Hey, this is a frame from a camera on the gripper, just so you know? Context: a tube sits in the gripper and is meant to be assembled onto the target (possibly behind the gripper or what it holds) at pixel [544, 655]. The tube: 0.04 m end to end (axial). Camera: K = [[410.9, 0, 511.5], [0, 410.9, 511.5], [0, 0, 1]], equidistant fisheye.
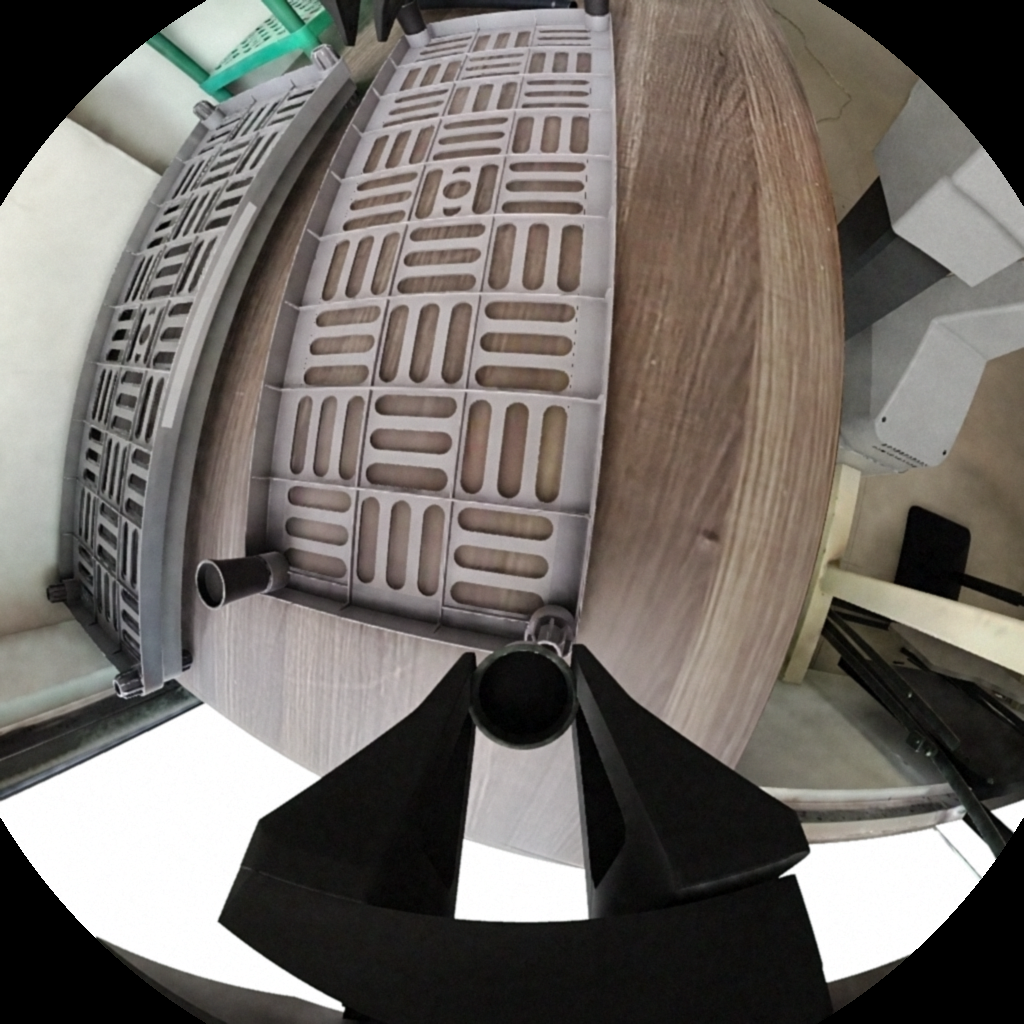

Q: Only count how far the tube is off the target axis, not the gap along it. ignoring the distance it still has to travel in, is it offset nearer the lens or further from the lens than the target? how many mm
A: nearer the lens, 5.8 mm
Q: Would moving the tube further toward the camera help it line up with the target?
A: No
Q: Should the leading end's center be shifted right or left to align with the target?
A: right
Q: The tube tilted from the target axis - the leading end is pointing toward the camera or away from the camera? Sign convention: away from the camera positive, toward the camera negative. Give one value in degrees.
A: +16
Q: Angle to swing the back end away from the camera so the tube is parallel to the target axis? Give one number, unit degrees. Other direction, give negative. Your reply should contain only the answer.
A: +16
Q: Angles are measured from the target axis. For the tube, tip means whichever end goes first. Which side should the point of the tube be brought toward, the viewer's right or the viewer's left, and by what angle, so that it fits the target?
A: The viewer's right, 4°
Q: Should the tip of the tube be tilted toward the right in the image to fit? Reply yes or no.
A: yes
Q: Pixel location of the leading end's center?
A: [523, 672]
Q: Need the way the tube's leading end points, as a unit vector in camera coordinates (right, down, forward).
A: [0.03, 0.22, 0.97]
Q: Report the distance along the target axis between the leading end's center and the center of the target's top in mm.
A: 34.5 mm
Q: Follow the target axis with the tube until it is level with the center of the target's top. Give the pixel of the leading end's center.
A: [535, 640]
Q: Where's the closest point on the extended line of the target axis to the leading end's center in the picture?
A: [535, 691]
